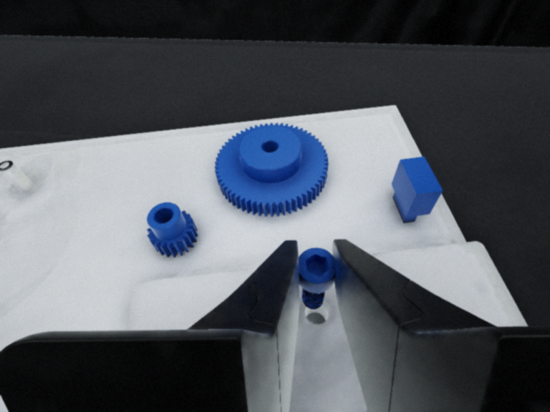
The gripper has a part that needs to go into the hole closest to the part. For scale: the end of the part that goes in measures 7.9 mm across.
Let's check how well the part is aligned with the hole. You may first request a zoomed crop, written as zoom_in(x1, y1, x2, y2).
zoom_in(250, 250, 350, 350)
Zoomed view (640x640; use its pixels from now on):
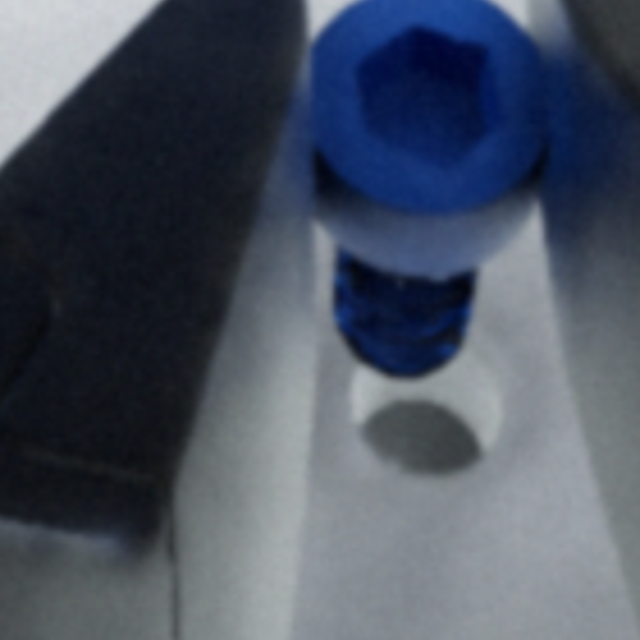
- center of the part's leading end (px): (401, 312)
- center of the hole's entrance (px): (427, 398)
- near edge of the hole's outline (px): (418, 473)
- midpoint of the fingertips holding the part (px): (398, 30)
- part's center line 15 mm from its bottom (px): (413, 204)
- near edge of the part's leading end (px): (392, 379)
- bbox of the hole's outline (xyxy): [354, 325, 501, 474]
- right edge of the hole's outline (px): (502, 411)
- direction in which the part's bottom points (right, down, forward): [0.05, 0.60, 0.80]
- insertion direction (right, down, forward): [0.05, 0.59, 0.81]
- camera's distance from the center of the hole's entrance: 13.7 cm
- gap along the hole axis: 8 mm
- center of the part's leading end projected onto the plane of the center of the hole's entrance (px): (395, 360)
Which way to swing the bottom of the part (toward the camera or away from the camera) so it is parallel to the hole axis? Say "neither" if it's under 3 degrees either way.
neither
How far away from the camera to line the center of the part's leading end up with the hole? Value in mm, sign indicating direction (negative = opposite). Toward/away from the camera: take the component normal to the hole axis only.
-2
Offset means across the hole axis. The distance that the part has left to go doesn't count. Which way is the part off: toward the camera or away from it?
Away from the camera, 2 mm.
